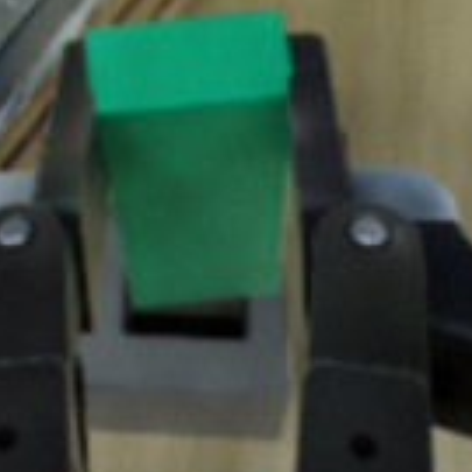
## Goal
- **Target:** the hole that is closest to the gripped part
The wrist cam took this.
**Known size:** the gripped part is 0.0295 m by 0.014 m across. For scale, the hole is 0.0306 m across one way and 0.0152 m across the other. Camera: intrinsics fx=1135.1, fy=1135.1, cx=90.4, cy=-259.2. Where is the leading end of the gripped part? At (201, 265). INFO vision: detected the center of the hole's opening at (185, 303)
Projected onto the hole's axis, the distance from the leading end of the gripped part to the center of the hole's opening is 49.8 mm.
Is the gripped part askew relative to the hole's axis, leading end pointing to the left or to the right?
right
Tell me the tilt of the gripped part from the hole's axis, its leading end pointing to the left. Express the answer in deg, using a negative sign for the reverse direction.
-2
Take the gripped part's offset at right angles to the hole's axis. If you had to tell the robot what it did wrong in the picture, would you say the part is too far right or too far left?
I'd say it's too far right.
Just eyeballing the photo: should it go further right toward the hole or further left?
It should go further left.
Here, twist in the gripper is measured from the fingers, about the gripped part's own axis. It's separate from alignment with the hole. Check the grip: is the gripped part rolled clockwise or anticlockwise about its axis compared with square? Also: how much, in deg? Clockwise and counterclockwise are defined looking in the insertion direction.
6 degrees anticlockwise
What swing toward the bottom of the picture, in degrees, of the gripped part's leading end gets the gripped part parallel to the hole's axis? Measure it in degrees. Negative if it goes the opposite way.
0
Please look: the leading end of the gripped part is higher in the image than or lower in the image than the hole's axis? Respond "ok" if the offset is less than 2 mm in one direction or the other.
lower
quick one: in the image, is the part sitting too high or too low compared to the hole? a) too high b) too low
b
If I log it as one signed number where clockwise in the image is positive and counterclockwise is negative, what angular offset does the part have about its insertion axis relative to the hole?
-7°
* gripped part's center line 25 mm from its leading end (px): (198, 220)
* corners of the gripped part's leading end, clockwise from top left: (126, 236), (268, 222), (280, 294), (132, 309)
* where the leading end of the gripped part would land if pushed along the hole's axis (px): (200, 333)
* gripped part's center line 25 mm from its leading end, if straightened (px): (202, 221)
